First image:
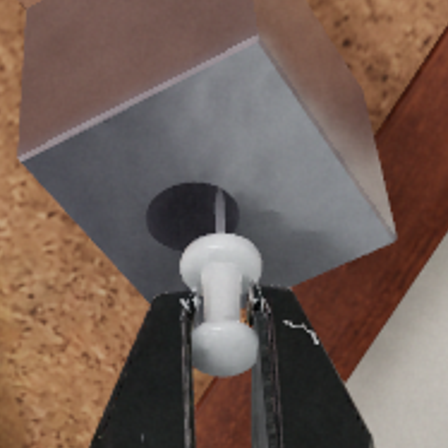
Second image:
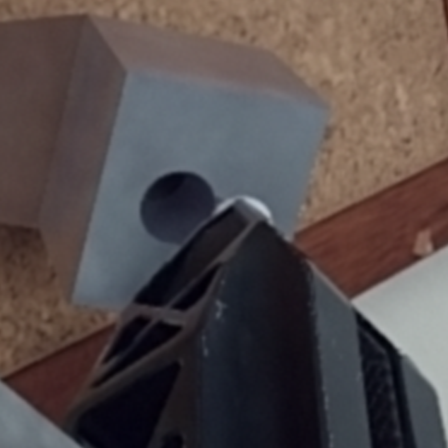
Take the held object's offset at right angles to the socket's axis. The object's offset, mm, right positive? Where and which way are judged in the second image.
5.1 mm
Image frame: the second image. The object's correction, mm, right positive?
-5.1 mm
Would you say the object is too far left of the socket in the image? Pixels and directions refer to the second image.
No
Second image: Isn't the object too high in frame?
Yes
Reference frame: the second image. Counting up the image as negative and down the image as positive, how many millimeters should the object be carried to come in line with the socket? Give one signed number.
+1.0 mm
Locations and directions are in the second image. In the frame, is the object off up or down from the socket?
up
